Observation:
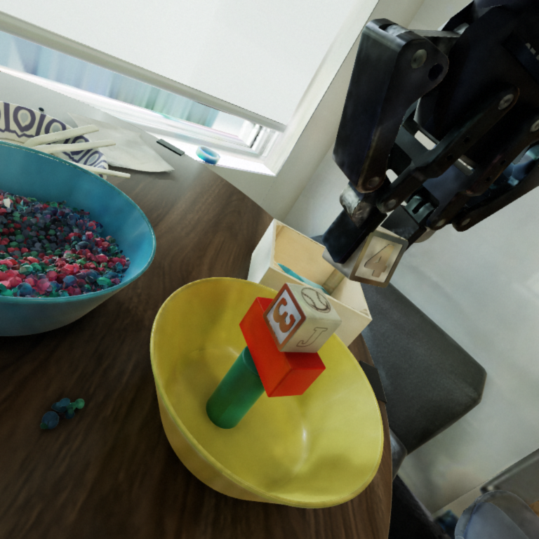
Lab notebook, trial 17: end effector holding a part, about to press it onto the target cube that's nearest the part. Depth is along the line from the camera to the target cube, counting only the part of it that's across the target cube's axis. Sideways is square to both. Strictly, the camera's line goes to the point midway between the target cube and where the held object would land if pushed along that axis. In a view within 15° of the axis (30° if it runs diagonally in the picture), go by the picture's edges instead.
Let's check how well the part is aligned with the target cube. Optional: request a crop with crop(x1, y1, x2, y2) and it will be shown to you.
crop(250, 200, 410, 360)
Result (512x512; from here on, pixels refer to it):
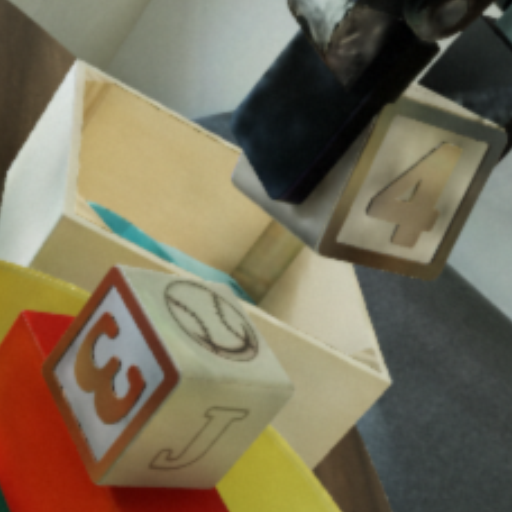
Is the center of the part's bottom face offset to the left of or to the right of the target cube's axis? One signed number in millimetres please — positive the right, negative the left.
6.7
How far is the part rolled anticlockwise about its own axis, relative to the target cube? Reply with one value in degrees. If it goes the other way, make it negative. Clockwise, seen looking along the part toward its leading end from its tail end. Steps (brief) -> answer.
Across its leading end, its midline runs from [267, 218] to [384, 246]
Matched to the target cube, that would run from [273, 222] to [378, 242]
So it's rolled about 7° clockwise
Answer: -7
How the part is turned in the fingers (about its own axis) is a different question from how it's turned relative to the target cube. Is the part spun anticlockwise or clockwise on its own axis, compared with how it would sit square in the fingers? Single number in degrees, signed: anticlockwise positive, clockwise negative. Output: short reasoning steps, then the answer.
Across its leading end, its midline runs from [267, 218] to [384, 246]
Square in the fingers, that would run from [271, 221] to [381, 244]
So it's rolled about 5° clockwise
Answer: -5
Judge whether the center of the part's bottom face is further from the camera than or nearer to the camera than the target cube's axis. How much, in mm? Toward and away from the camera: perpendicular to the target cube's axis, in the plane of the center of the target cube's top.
12.1 mm further
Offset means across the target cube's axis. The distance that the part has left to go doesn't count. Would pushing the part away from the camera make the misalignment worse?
Yes
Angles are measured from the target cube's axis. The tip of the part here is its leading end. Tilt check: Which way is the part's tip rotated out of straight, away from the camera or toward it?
The tip is rotated 7° toward the camera.
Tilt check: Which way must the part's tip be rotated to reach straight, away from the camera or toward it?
The tip must be rotated 7° away from the camera.
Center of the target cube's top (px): [207, 324]
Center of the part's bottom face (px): [328, 233]
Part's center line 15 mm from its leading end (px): [363, 160]
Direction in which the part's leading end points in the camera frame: [-0.36, 0.88, 0.30]
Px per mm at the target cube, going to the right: 5.4
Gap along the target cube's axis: 24.6 mm
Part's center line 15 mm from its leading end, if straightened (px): [378, 172]
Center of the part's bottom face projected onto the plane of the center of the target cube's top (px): [252, 325]
